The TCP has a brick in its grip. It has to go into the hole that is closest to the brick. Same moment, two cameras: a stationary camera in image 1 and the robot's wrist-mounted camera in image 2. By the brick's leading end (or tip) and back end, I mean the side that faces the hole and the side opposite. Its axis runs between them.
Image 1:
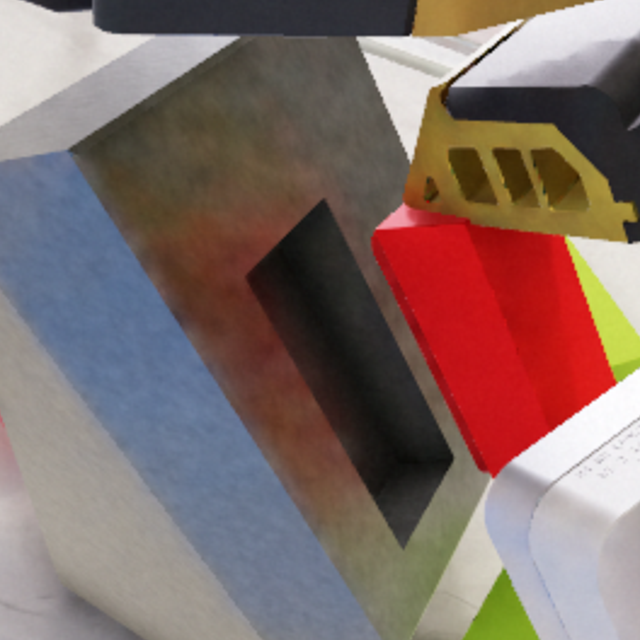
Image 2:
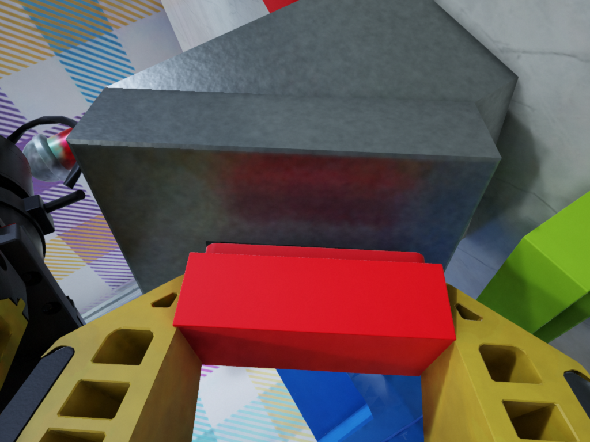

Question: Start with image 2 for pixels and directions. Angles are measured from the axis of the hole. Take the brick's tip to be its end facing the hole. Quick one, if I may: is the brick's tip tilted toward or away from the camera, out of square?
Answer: Toward

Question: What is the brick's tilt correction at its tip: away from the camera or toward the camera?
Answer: The tip needs 7.4° away from the camera.

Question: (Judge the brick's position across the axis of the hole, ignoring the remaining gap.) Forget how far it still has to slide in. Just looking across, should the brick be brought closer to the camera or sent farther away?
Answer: farther away

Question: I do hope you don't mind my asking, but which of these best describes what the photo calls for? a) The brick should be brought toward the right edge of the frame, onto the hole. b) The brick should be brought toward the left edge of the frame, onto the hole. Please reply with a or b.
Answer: b

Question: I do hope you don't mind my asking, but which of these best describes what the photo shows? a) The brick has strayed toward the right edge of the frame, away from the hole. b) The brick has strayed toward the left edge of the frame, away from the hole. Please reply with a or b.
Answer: a

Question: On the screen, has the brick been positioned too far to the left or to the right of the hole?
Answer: It has been positioned too far to the right.
